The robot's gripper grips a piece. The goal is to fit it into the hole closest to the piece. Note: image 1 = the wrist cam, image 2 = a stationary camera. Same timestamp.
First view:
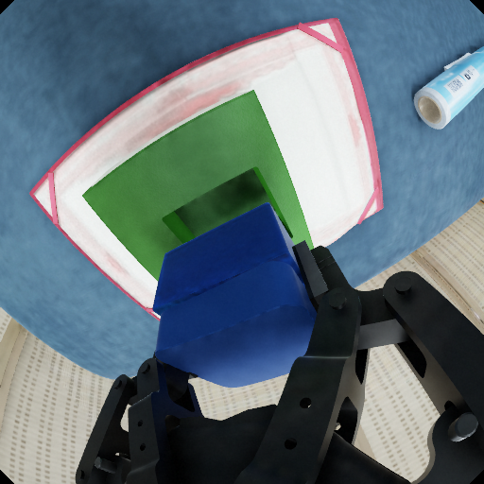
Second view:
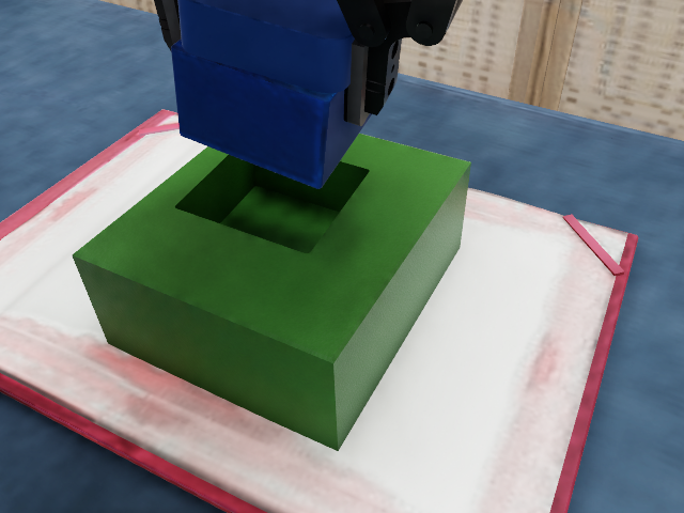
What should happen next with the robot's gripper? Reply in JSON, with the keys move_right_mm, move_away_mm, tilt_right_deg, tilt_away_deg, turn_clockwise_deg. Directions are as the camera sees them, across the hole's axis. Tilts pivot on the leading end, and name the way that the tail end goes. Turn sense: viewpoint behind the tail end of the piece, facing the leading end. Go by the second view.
{"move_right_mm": -5.0, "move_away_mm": -2.2, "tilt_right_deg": -6, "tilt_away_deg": 5, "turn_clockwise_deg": 3}
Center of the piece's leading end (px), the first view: [241, 263]
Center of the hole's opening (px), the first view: [232, 228]
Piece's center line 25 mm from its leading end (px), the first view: [246, 297]
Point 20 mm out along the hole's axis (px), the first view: [238, 245]
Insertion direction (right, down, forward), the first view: [-0.21, -0.55, 0.81]
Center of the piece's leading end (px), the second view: [280, 125]
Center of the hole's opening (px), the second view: [275, 188]
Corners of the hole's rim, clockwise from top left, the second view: [166, 205], [249, 135], [377, 171], [307, 254]
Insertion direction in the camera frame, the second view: [0.02, 0.74, 0.67]
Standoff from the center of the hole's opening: 29.5 mm
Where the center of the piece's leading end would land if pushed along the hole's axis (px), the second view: [286, 184]
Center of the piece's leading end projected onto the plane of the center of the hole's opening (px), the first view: [232, 235]
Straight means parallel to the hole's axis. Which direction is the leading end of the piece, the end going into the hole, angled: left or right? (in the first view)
right
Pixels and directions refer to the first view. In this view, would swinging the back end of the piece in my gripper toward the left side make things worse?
Yes
